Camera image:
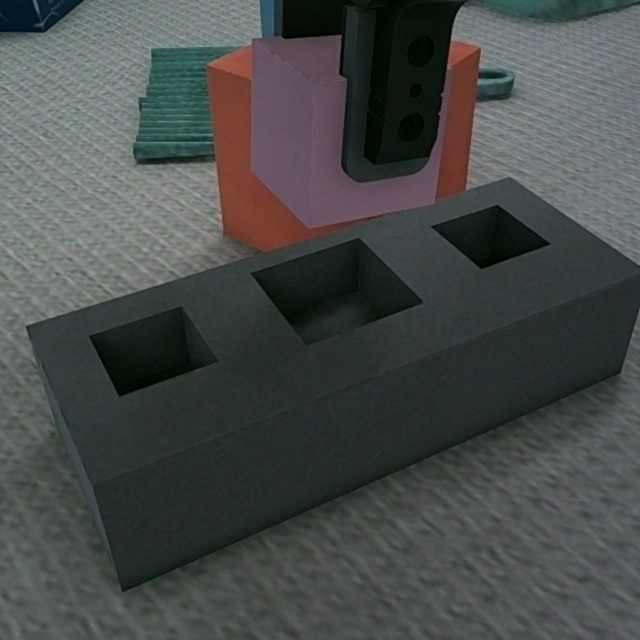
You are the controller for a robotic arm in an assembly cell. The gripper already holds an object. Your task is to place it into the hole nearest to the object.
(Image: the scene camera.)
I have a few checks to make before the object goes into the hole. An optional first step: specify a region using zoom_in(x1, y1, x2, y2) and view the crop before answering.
zoom_in(210, 100, 590, 480)
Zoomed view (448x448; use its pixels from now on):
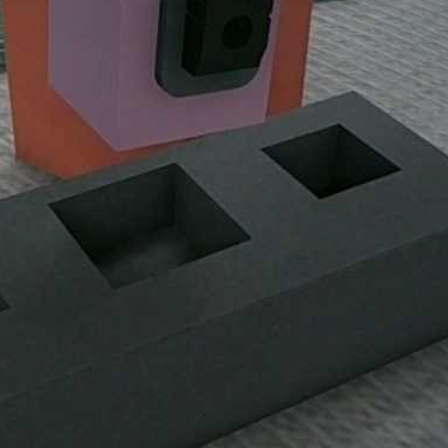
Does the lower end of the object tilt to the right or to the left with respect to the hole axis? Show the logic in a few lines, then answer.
Lower end at (154, 102)
10 mm back along its center line: (157, 58)
If it were straight, that would be at (154, 60)
The difference has a component of 2.9 px to the right
At about 4.77 px/mm, that's 2.9 / 4.77 = 0.6 mm
Its top leans asin(0.6 / 10) = 3° that way, so its lower end points to the left
=> left
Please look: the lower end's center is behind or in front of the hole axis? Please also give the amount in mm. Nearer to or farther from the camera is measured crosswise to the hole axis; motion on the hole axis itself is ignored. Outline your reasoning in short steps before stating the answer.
Lower end at (154, 102), hole at (147, 220)
Gap along the axis ≈ 34.9 mm
Pushed straight in, it lands at (153, 230)
Its miss has a component of 10.3 px toward the viewer
Scale that way ≈ 2.52 px/mm
Offset = 10.3 / 2.52 = 4.1 mm
=> in front, 4.1 mm
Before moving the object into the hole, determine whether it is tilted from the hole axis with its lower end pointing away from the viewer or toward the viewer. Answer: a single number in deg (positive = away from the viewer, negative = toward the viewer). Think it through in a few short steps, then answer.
If it were straight, the object would be seen about 60° from end-on
It's seen about 65° from end-on
Its top leans 65 - 60 = 5° away from the viewer, so its lower end points toward the viewer
=> -5
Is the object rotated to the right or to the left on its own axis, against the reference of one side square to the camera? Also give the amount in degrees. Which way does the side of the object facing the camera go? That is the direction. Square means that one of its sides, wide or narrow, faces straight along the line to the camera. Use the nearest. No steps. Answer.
right, 30 degrees
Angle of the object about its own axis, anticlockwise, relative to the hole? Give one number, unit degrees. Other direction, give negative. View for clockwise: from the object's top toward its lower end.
-2
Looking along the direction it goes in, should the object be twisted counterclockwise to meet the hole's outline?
Yes.
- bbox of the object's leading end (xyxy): [46, 61, 268, 152]
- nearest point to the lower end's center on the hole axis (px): (147, 93)
